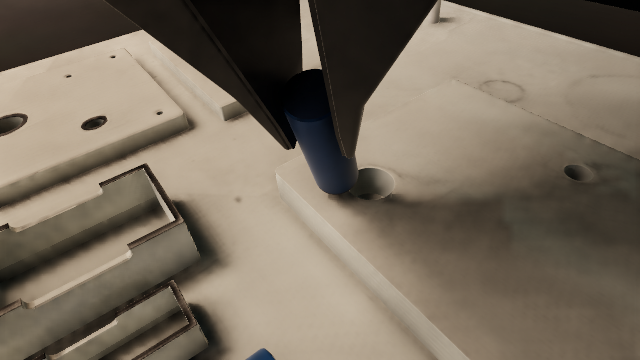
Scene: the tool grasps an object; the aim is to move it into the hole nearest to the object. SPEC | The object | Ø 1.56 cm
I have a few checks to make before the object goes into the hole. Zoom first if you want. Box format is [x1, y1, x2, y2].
[200, 0, 450, 250]
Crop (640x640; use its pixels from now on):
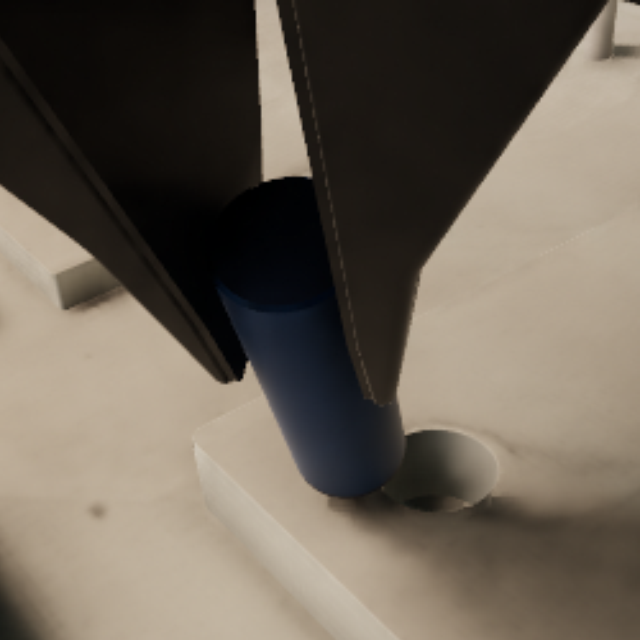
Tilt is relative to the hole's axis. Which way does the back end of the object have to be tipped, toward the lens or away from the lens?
Away from the lens
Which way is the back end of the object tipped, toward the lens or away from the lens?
Toward the lens
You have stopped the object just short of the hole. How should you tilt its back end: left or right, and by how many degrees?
Right, 4°
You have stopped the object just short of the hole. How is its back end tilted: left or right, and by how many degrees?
Left, 4°
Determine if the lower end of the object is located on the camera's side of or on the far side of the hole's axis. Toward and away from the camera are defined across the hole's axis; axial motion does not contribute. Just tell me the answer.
camera's side
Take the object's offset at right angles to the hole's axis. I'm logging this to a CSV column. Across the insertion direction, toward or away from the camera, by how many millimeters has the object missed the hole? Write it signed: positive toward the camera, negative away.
2.0
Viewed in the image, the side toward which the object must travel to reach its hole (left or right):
Right
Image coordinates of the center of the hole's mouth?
(436, 468)
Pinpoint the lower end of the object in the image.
(349, 447)
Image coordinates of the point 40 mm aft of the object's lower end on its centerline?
(300, 291)
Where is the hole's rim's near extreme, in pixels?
(439, 511)
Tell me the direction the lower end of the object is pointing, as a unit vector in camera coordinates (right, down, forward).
[0.16, 0.39, 0.91]
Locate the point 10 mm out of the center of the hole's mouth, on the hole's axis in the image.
(437, 414)
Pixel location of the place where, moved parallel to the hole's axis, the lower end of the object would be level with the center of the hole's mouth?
(351, 480)
